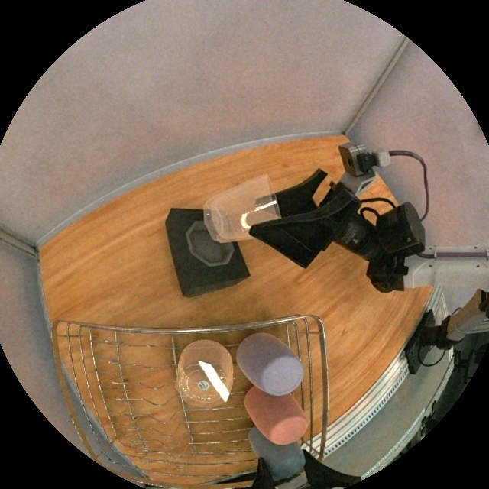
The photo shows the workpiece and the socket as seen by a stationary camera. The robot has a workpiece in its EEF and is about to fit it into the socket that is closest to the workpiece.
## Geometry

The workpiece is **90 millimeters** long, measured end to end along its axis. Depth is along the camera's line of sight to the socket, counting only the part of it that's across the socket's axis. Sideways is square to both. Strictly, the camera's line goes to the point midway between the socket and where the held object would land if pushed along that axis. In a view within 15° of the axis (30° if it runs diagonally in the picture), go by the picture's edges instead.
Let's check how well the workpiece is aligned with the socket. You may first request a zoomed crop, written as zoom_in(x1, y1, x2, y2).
zoom_in(150, 130, 330, 310)
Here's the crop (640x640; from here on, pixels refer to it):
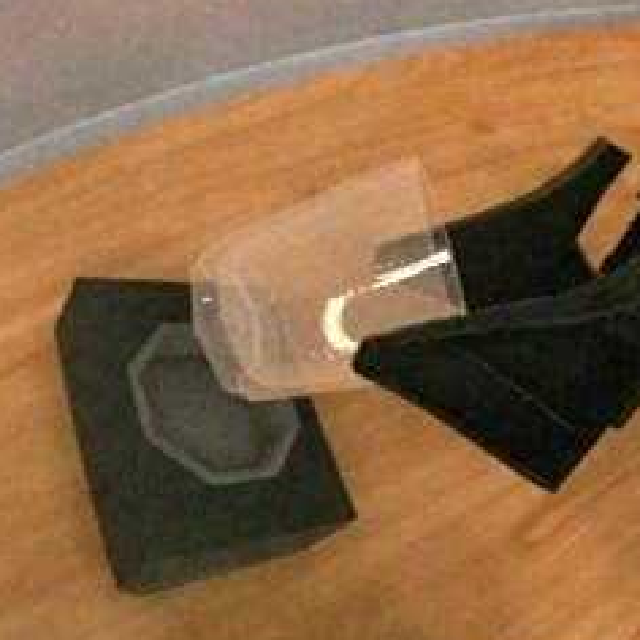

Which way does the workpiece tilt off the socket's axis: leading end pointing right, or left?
left

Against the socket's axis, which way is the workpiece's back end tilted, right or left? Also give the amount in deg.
31° right

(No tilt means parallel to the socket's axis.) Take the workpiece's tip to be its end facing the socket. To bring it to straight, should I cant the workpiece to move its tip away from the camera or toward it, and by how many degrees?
Tip away from the camera, 16°

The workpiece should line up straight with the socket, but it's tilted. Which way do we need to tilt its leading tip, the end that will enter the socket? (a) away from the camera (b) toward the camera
a

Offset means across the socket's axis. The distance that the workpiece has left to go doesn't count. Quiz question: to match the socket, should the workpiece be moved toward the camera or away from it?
Toward it
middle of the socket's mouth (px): x=218, y=397
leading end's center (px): x=230, y=322
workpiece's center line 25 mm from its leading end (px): x=286, y=306
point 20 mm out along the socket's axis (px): x=239, y=373
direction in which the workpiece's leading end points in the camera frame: [-0.93, 0.21, 0.29]
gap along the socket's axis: 25.0 mm
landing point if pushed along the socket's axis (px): x=204, y=355
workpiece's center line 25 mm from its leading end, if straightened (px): x=260, y=285
